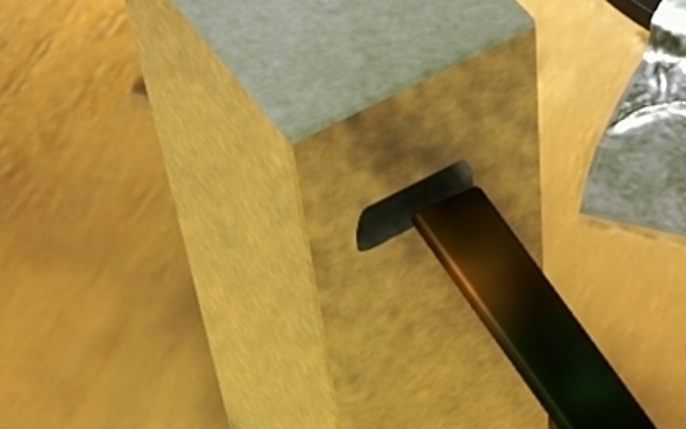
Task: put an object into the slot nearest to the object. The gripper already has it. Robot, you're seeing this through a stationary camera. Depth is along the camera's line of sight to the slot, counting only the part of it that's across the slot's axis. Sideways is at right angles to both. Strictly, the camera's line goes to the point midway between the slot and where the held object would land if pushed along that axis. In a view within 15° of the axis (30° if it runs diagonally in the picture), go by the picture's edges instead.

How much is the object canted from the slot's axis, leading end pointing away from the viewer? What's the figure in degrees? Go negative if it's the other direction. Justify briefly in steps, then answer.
If it were straight, the object would be seen about 54° from end-on
It's seen about 71° from end-on
Its back end leans 71 - 54 = 17° away from the viewer, so its leading end points toward the viewer
So: -17
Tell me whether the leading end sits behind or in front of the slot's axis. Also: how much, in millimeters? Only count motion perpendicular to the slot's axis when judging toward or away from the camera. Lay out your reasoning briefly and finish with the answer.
Leading end at [442, 198], slot at [414, 205]
Gap along the axis ≈ 2.0 mm
Pushed straight in, it lands at [430, 184]
Its miss has a component of 5.1 px toward the viewer
Scale that way ≈ 6.66 px/mm
Offset = 5.1 / 6.66 = 0.8 mm
So: 0.8 mm in front
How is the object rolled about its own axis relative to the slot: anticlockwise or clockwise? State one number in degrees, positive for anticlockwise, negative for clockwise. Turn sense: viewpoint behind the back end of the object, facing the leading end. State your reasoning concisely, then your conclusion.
Across its leading end, its midline runs from [408, 213] to [476, 183]
Matched to the slot, that would run from [406, 218] to [478, 177]
So it's rolled about 13° clockwise
So: -13
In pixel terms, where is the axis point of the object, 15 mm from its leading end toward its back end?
[539, 329]
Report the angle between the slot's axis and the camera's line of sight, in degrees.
54
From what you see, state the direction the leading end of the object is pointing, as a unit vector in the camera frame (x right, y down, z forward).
[-0.58, -0.78, 0.22]
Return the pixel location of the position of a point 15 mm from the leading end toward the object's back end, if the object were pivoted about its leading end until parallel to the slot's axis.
[536, 305]
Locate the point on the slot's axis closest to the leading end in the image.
[426, 218]
